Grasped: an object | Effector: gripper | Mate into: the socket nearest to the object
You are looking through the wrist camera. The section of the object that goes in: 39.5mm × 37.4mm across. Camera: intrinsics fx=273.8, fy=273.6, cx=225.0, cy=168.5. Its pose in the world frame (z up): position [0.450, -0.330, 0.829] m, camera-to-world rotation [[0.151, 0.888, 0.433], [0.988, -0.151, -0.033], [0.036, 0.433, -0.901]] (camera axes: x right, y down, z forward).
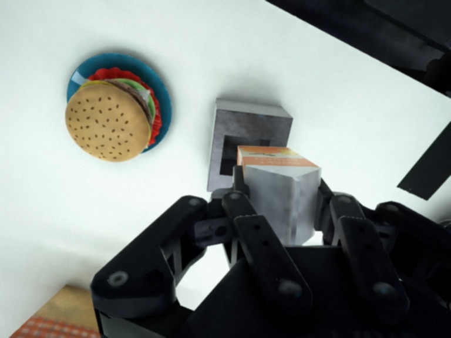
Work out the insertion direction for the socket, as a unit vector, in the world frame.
[0.00, 0.00, -1.00]
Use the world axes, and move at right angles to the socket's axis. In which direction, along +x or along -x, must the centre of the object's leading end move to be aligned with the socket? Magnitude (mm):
2 mm +x
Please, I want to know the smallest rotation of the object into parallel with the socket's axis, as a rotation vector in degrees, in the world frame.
[0, 14, 0]
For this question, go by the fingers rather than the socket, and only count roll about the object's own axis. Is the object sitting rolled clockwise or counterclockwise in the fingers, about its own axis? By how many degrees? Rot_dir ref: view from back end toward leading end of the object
0°
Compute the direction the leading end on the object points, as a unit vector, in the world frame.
[0.24, -0.01, -0.97]
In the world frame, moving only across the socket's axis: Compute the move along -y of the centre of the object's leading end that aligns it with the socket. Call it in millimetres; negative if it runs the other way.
11
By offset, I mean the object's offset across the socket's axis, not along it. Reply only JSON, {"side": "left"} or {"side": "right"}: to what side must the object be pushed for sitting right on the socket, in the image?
{"side": "left"}
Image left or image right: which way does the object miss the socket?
Image right
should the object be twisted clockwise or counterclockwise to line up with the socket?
clockwise
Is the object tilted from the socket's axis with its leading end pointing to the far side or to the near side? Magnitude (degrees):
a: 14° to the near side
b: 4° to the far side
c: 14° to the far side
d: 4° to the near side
c
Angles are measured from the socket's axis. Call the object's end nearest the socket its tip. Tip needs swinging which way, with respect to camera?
Toward the camera.
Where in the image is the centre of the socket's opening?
[244, 157]
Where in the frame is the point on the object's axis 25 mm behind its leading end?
[266, 176]
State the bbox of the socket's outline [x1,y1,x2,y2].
[219, 134, 270, 179]
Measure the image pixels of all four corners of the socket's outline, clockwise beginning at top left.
[224, 134], [270, 140], [262, 179], [219, 174]
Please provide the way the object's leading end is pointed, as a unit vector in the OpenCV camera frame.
[0.00, -0.21, 0.98]
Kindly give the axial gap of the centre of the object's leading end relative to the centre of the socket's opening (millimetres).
33
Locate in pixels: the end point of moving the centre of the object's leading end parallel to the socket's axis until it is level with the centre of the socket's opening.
[256, 153]
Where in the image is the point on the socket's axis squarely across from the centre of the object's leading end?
[248, 174]
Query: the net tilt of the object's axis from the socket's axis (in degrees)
14
